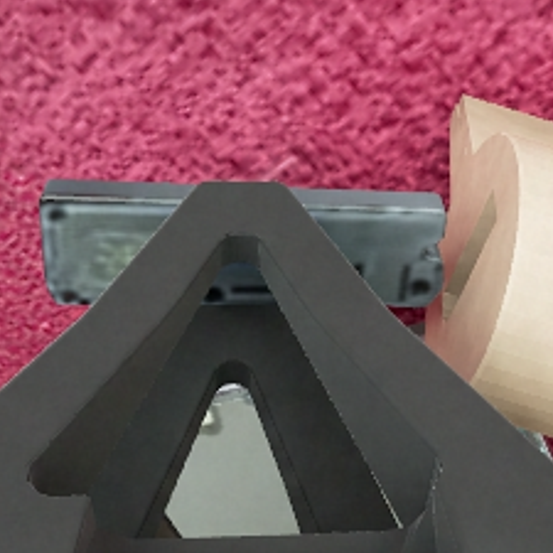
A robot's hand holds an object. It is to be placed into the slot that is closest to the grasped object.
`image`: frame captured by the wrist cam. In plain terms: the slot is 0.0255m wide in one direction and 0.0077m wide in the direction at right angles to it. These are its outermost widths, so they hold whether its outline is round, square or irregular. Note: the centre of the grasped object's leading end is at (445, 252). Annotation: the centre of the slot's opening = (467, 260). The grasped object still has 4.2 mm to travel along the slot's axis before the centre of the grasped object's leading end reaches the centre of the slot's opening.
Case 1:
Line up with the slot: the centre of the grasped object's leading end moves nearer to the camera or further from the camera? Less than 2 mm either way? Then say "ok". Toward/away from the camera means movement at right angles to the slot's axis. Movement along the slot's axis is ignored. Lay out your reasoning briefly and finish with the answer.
Leading end at (445, 252), slot at (467, 260)
Gap along the axis ≈ 4.2 mm
Pushed straight in, it lands at (468, 258)
Its miss has a component of 0.6 px nearer to the camera
Scale that way ≈ 1.69 px/mm
Offset = 0.6 / 1.69 = 0.4 mm
=> ok
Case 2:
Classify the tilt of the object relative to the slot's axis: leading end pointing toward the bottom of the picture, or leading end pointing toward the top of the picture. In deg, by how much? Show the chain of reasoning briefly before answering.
Leading end at (445, 252)
50 mm back along its center line: (146, 247)
If it were straight, that would be at (162, 167)
The difference has a component of 81.6 px toward the bottom of the picture
At about 6.35 px/mm, that's 81.6 / 6.35 = 12.9 mm
Its back end leans asin(12.9 / 50) = 15° that way, so its leading end points toward the top of the picture
=> 15° up
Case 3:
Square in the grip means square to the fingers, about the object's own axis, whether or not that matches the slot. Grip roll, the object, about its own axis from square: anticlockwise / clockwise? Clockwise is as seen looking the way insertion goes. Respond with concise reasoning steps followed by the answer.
Across its leading end, its midline runs from (438, 293) to (453, 208)
Square in the fingers, that would run from (437, 291) to (453, 210)
So it's rolled about 4° anticlockwise
=> Anticlockwise
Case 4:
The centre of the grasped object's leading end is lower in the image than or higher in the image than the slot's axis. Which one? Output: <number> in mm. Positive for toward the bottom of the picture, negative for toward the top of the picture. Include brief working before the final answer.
Leading end at (445, 252), slot at (467, 260)
Gap along the axis ≈ 4.2 mm
Pushed straight in, it lands at (468, 258)
Its miss has a component of 1.6 px toward the top of the picture
Scale that way ≈ 6.1 px/mm
Offset = 1.6 / 6.1 = 0.3 mm
=> -0.3
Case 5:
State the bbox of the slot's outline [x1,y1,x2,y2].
[442, 189, 496, 322]
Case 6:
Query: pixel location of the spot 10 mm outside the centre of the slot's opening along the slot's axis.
(412, 243)
